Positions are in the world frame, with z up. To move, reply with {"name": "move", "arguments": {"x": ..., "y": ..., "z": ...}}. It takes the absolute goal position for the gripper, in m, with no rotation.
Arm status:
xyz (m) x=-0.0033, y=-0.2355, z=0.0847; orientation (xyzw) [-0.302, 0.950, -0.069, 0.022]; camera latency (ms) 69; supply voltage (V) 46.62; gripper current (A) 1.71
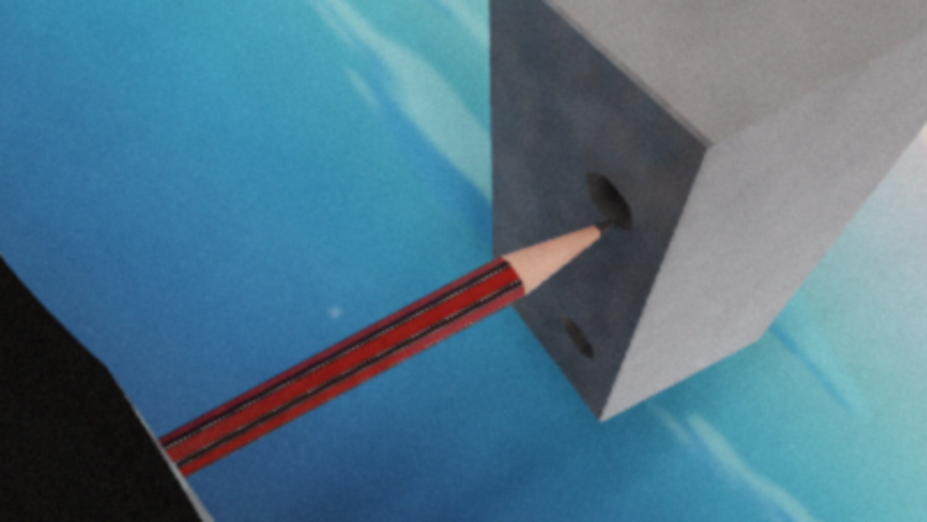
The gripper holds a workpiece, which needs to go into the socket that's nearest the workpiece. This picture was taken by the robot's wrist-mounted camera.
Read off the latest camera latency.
69 ms
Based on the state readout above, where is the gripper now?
x=-0.0033, y=-0.2355, z=0.0847
